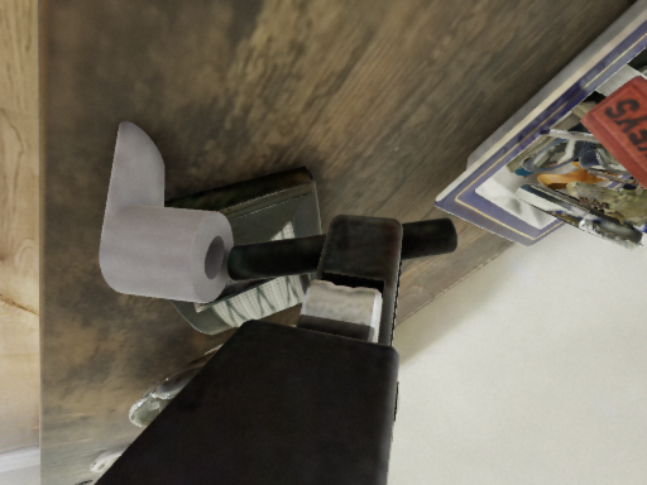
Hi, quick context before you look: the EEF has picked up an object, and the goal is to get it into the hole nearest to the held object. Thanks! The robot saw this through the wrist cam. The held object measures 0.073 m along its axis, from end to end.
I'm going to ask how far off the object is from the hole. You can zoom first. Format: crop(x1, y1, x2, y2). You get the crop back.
crop(190, 180, 390, 380)
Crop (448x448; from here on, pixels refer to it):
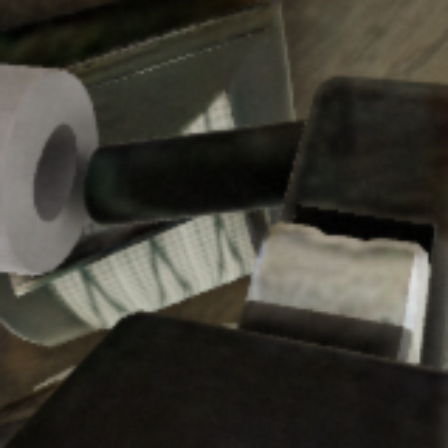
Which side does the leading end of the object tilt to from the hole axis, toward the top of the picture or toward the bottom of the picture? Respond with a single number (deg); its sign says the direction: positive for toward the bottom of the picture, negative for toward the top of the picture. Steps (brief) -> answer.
Leading end at [93, 187]
30 mm back along its center line: [286, 161]
If it were straight, that would be at [288, 207]
The difference has a component of 45.3 px toward the top of the picture
At about 6.89 px/mm, that's 45.3 / 6.89 = 6.6 mm
Its tail end leans asin(6.6 / 30) = 13° that way, so its leading end points toward the bottom of the picture
Final answer: +13
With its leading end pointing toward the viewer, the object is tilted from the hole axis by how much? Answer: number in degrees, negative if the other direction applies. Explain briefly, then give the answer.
If it were straight, the object would be seen about 67° from end-on
It's seen about 65° from end-on
Its tail end leans 67 - 65 = 2° toward the viewer, so its leading end points away from the viewer
Final answer: -2
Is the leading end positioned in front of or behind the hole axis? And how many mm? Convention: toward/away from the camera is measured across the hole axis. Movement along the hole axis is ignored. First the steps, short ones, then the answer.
Leading end at [93, 187], hole at [56, 172]
Gap along the axis ≈ 1.9 mm
Pushed straight in, it lands at [82, 185]
Its miss has a component of 26.6 px away from the viewer
Scale that way ≈ 2.97 px/mm
Offset = 26.6 / 2.97 = 9.0 mm
Final answer: behind, 9.0 mm
